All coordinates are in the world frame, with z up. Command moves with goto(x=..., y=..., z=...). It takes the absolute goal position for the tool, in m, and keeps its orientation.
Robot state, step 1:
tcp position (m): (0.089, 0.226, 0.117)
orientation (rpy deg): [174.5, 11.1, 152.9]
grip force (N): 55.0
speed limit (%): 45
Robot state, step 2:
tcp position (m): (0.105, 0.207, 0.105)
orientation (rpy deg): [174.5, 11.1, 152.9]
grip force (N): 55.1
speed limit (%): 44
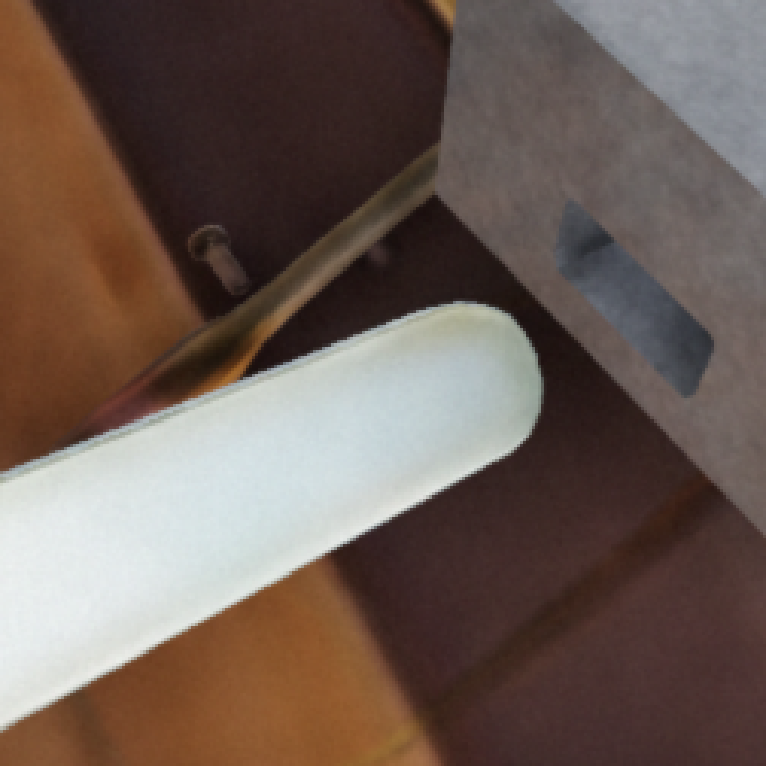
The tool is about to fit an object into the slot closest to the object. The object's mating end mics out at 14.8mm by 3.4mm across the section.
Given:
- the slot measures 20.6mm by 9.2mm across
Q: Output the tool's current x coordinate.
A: 0.105 m
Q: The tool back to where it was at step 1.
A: goto(x=0.089, y=0.226, z=0.117)
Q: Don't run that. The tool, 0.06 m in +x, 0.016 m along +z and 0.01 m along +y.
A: goto(x=0.165, y=0.217, z=0.121)
